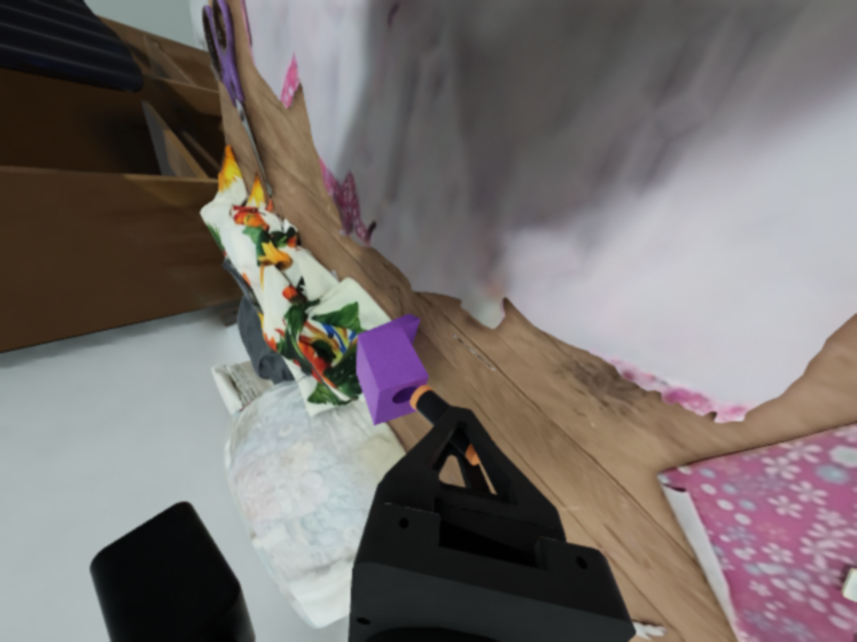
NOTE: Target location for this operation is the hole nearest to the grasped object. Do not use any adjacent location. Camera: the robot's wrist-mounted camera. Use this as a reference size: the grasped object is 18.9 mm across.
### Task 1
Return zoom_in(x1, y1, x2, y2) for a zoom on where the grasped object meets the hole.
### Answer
zoom_in(360, 320, 530, 490)
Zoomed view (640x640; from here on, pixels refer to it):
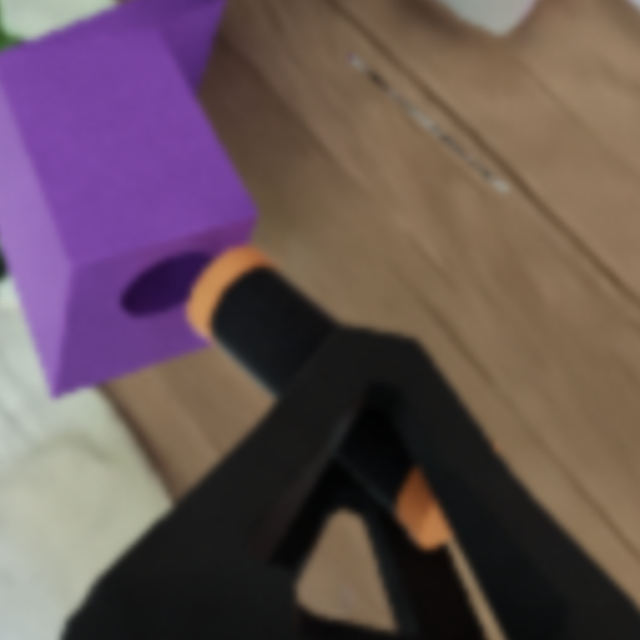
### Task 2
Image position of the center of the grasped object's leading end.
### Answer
(224, 286)
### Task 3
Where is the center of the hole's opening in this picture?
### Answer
(169, 284)
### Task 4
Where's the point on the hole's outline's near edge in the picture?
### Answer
(157, 262)
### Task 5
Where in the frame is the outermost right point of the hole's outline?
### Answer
(214, 260)
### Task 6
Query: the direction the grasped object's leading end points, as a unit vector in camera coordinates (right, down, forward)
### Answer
[-0.67, -0.39, 0.63]
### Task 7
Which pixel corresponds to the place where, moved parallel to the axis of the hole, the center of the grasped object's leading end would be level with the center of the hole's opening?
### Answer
(213, 263)
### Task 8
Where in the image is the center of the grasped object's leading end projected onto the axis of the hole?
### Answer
(180, 309)
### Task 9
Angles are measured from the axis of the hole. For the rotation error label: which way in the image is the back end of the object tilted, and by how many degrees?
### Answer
Right, 18.5°
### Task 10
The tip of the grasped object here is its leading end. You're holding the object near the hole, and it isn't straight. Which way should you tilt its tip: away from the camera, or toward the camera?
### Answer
toward
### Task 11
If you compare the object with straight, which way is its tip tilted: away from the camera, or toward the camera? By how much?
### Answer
Away from the camera, 7.8 degrees
